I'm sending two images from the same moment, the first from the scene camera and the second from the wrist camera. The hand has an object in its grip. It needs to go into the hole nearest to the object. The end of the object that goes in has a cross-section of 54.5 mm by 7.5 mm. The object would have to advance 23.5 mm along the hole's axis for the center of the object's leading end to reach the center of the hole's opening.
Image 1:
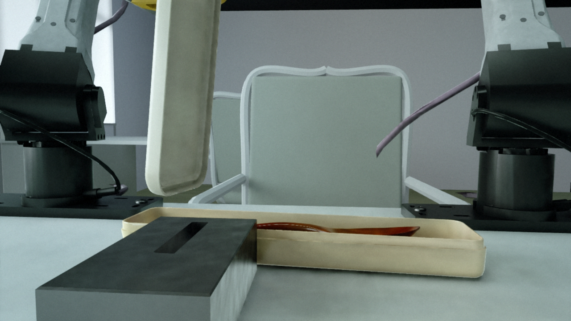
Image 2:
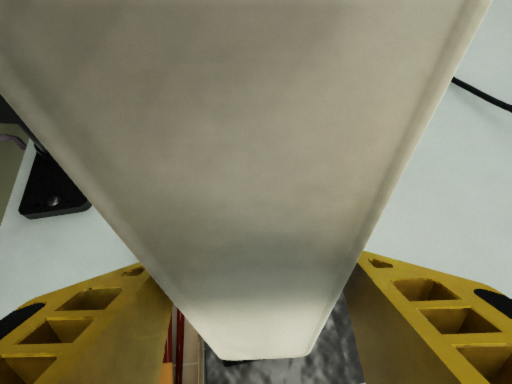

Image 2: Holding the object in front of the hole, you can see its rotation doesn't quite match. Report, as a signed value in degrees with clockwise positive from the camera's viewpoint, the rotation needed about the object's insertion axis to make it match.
-7 degrees
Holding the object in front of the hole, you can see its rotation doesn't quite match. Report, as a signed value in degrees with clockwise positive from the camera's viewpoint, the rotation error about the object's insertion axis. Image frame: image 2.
+7 degrees
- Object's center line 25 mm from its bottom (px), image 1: [182, 142]
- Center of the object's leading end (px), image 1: [178, 190]
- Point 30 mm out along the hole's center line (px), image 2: [263, 346]
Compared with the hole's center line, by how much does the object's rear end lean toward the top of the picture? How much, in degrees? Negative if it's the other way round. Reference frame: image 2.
5
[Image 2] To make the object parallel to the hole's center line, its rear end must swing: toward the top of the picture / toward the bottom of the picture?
Down
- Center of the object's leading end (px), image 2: [264, 352]
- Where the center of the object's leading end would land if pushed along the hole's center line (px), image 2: [264, 355]
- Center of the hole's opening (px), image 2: [263, 351]
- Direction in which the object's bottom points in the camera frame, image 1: [-0.10, 0.99, 0.08]
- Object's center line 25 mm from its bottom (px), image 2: [262, 344]
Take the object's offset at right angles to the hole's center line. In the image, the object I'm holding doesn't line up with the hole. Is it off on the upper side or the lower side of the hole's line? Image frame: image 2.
lower
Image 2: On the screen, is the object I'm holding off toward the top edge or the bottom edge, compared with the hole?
bottom
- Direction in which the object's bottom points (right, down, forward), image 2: [0.05, 0.62, 0.79]
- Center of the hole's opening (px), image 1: [184, 235]
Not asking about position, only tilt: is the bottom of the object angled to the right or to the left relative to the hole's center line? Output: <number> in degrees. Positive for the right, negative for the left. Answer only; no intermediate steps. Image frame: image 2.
1
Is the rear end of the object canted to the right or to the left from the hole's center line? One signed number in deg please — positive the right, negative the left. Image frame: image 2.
-1
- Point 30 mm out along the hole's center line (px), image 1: [183, 178]
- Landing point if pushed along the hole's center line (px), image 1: [179, 235]
